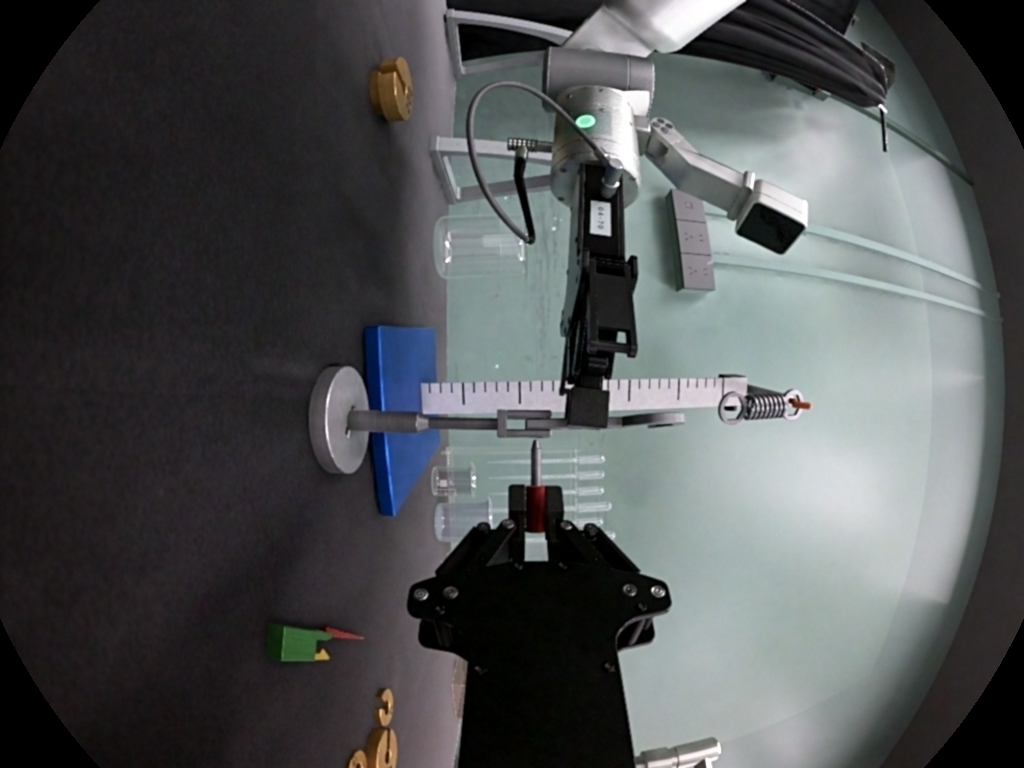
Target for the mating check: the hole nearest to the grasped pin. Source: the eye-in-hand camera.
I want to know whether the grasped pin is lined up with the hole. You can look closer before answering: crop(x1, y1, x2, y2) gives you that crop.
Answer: crop(490, 400, 590, 500)
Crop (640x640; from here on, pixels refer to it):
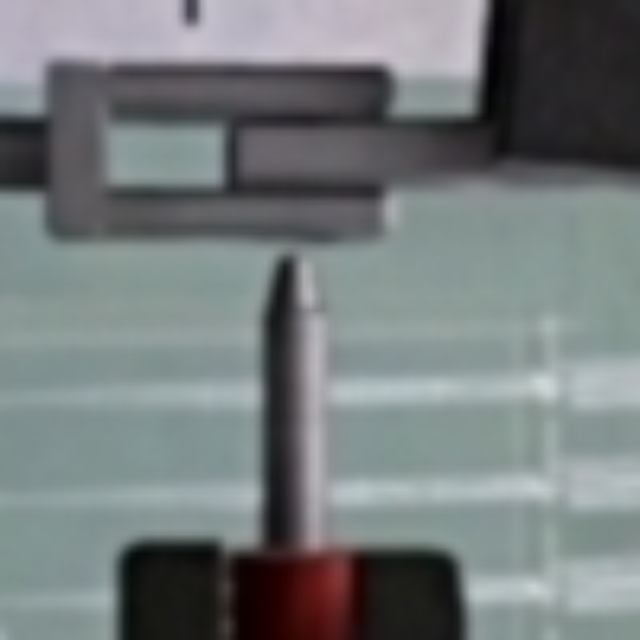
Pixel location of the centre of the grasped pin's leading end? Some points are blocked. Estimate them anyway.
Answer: [295, 255]
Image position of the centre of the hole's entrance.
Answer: [298, 239]
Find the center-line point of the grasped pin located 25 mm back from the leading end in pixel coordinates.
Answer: [293, 593]
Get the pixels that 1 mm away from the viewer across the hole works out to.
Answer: 0.8
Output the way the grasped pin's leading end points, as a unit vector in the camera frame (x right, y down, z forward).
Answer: [0.01, -0.98, 0.19]
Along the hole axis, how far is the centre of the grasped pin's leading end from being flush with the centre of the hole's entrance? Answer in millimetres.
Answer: 1 mm
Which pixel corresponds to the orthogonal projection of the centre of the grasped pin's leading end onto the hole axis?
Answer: [298, 259]
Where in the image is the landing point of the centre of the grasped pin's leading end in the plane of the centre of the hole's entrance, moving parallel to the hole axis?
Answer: [295, 235]
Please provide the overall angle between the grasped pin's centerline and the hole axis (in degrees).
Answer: 0.2 degrees
